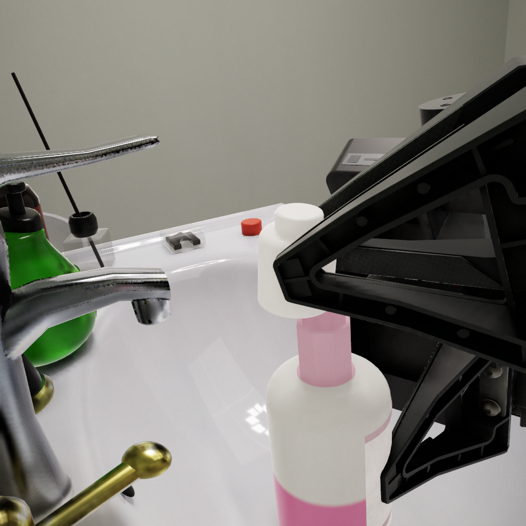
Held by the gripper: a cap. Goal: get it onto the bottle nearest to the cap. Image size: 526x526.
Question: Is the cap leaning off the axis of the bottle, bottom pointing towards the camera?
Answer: no

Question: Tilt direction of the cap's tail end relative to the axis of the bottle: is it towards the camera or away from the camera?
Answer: towards

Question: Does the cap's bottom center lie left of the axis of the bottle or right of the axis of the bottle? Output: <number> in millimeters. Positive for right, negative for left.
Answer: -8.7

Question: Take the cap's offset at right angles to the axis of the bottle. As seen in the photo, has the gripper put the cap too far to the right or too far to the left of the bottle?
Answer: It has put it too far to the left.

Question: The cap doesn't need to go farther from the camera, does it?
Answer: Yes, it does.

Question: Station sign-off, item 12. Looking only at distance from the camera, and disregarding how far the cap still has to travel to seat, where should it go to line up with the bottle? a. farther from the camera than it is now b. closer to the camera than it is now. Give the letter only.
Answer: a

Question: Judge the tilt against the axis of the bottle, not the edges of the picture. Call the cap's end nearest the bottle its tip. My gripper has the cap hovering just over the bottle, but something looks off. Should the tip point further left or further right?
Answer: Further right.

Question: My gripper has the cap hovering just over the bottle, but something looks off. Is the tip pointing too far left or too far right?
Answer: Too far left.

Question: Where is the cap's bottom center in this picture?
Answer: (295, 298)

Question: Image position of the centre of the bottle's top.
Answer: (323, 320)

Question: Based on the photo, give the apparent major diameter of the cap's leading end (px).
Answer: 75 px

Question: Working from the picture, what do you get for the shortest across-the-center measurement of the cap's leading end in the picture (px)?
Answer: 38 px

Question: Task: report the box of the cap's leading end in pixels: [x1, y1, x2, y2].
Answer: [257, 280, 332, 318]

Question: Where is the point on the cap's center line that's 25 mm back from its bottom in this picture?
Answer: (298, 224)

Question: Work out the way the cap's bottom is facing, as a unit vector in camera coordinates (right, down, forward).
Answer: [-0.02, 0.89, 0.46]

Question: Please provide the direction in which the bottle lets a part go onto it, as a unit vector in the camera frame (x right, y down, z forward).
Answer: [0.09, 0.92, 0.39]

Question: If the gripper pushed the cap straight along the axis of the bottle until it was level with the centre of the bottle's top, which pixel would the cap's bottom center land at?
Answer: (297, 327)
